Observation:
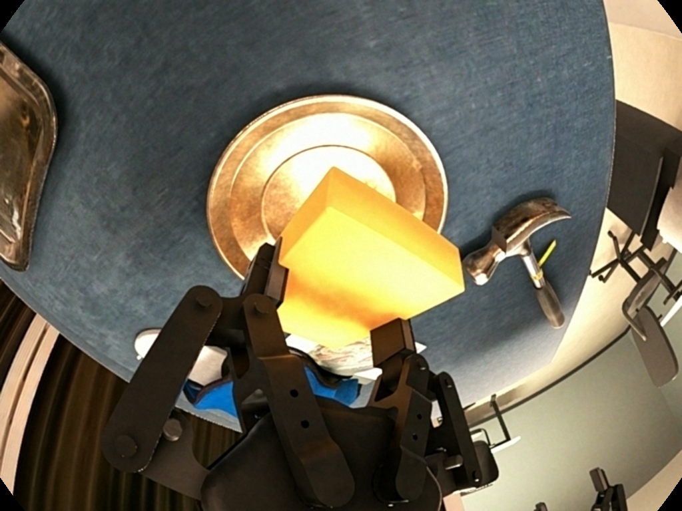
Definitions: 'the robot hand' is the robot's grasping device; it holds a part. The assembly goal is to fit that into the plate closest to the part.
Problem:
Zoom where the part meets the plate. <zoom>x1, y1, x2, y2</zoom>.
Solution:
<zoom>130, 50, 550, 470</zoom>
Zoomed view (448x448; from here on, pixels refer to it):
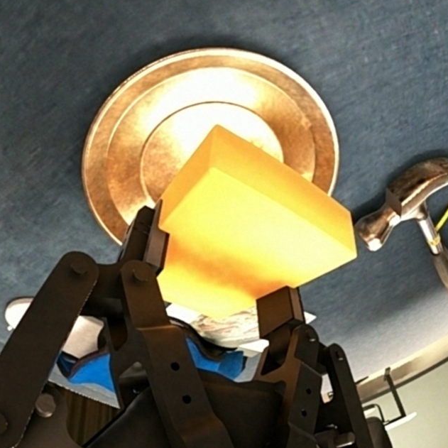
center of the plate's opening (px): [216, 186]
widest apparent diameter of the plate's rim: 248 px
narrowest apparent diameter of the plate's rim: 213 px
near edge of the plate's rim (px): [189, 56]
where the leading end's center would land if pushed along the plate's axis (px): [217, 205]
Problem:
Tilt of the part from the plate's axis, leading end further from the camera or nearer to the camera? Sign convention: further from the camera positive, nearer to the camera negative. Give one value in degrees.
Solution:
-9.6
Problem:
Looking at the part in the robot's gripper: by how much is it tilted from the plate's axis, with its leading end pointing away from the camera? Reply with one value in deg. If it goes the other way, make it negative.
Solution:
-9.6
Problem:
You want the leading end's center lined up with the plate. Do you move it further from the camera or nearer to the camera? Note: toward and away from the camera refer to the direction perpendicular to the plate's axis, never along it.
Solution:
nearer
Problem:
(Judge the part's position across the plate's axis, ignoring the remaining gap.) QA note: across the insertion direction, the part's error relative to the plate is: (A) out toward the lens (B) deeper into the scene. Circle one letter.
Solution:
B
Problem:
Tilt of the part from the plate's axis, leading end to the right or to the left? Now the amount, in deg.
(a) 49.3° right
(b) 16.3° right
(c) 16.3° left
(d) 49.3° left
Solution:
b
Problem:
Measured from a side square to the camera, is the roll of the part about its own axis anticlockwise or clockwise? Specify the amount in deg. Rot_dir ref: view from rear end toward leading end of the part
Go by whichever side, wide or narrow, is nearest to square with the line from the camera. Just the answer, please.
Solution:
clockwise, 27.4°
